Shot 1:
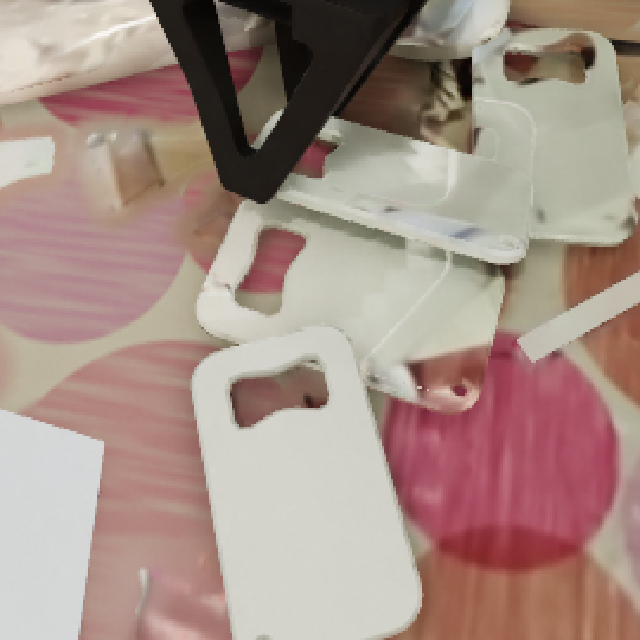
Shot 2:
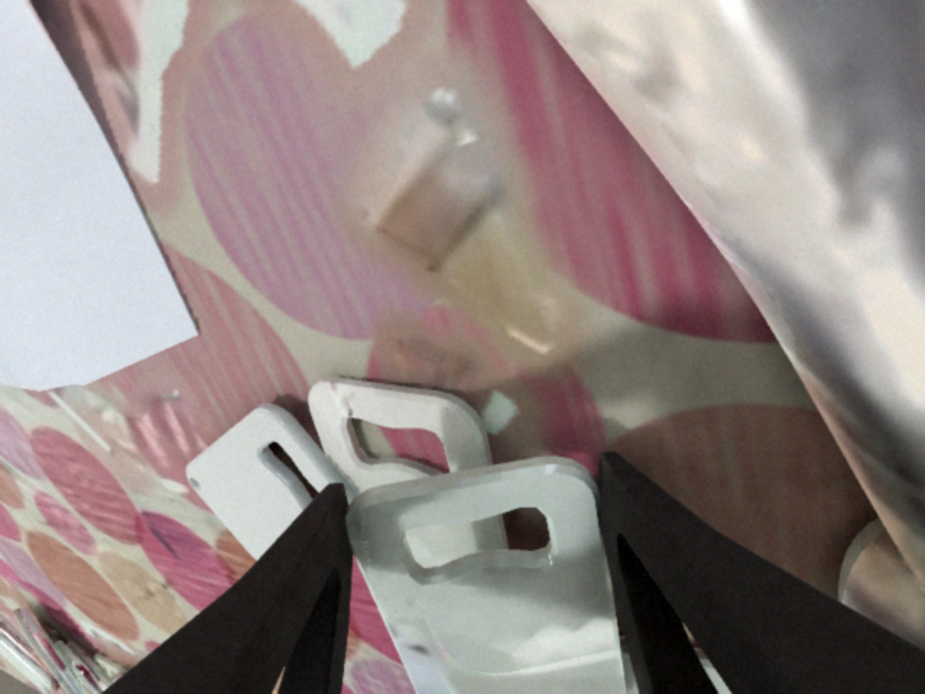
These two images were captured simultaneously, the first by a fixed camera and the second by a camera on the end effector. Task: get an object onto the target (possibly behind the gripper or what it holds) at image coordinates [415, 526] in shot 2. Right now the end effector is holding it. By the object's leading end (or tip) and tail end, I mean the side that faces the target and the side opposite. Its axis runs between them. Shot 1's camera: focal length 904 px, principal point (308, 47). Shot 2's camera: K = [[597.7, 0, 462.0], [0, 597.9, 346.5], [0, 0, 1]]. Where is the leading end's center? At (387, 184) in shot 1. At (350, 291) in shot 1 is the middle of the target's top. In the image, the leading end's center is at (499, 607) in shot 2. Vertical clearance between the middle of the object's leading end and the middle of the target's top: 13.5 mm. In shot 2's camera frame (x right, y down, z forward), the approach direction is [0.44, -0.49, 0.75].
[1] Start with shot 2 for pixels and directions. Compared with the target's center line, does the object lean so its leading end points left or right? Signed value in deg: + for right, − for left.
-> -24.9
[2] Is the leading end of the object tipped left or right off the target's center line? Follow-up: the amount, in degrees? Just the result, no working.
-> 24.9° left
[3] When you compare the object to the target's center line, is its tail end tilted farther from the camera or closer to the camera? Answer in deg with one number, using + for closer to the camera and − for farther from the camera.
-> 12.5
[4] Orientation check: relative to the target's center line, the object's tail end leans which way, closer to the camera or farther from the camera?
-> Closer
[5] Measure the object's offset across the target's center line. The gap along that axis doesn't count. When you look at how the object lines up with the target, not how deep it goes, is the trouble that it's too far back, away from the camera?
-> No
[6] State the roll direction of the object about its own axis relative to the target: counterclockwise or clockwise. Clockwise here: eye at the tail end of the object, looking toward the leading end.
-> Counterclockwise
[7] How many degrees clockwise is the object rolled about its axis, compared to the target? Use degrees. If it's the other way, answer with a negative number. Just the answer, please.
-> -1.9
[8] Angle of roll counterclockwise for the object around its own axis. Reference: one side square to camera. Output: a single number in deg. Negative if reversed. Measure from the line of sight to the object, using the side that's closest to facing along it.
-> 7.3
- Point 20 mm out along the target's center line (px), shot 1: (350, 259)
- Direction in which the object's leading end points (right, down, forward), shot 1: [-0.16, 0.90, 0.41]
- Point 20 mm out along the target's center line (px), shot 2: (372, 588)
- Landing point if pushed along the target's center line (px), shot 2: (522, 561)
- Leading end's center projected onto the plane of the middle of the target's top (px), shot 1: (386, 207)
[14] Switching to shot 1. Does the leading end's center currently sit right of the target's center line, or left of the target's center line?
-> Right
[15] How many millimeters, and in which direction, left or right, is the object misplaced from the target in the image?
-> 10.1 mm, right
